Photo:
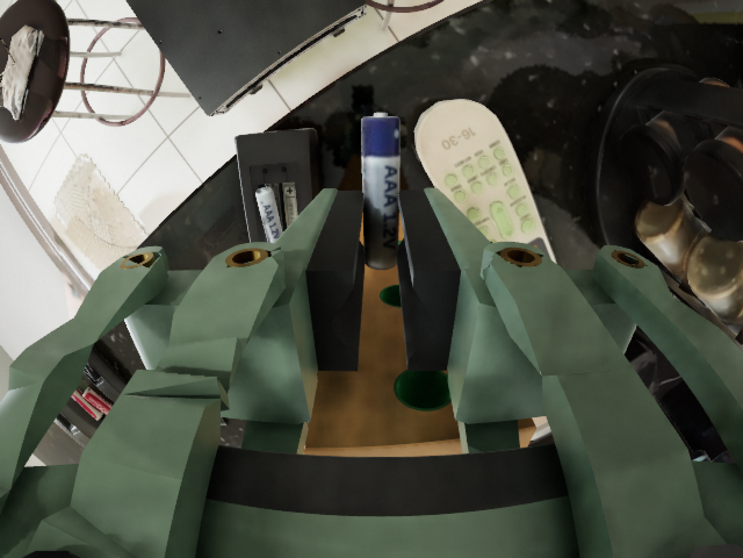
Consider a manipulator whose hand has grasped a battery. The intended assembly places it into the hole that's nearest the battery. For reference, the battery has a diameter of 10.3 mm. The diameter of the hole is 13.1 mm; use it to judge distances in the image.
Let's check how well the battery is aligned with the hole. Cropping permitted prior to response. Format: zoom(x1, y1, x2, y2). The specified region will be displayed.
zoom(250, 130, 490, 370)
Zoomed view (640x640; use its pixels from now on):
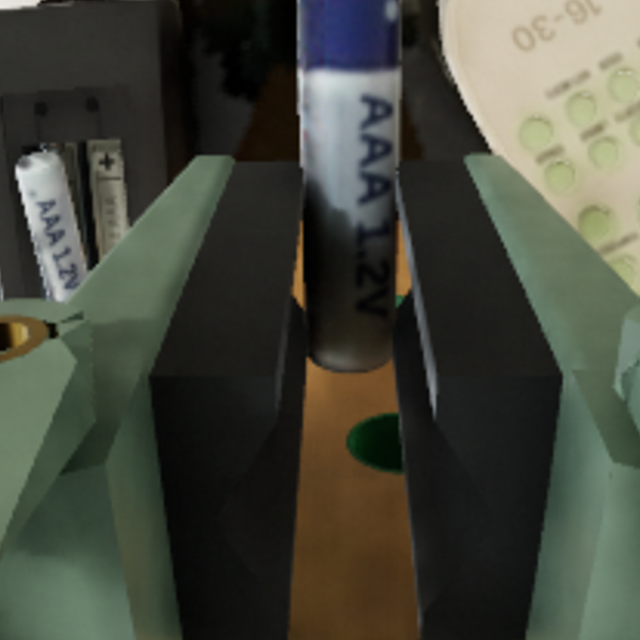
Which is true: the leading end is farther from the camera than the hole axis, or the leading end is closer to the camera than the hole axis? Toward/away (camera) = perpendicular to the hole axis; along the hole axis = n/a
Closer
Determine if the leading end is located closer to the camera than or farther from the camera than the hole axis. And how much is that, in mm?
Closer, 2.6 mm
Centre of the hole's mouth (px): (405, 441)
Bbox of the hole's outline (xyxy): [352, 415, 458, 471]
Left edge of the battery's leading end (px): (305, 356)
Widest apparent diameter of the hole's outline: 106 px
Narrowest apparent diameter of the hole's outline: 56 px
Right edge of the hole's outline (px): (458, 443)
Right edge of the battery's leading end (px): (395, 358)
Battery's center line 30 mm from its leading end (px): (350, 94)
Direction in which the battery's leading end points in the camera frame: [0.01, 0.87, 0.49]
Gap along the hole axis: 12.6 mm
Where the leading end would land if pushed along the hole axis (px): (349, 451)
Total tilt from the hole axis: 0°
